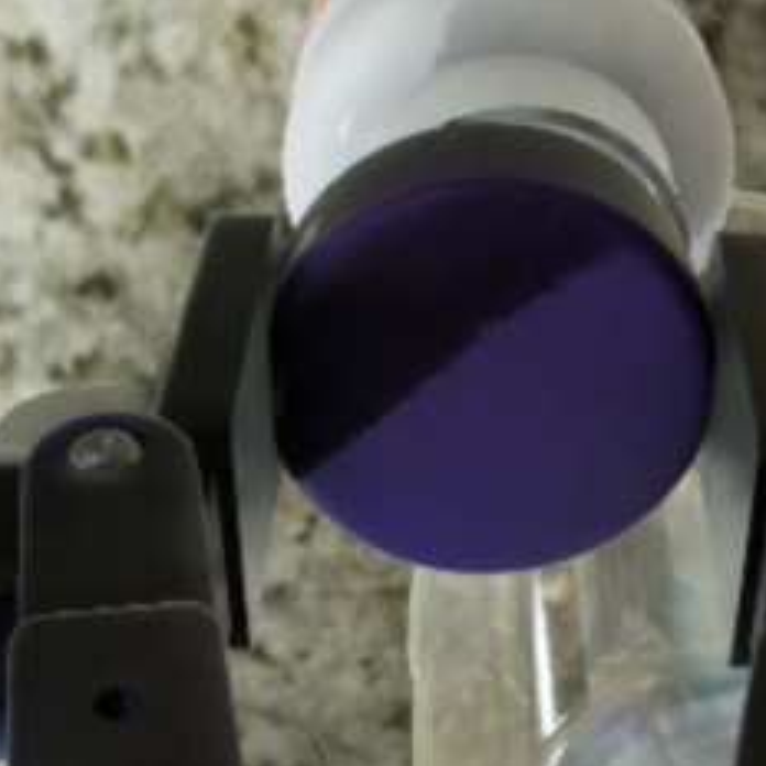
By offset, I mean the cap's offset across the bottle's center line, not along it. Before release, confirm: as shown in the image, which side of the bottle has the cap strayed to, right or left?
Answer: Left
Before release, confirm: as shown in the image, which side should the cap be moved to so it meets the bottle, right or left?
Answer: Right
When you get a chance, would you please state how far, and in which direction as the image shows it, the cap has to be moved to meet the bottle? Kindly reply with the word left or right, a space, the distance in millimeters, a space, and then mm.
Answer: right 3.6 mm
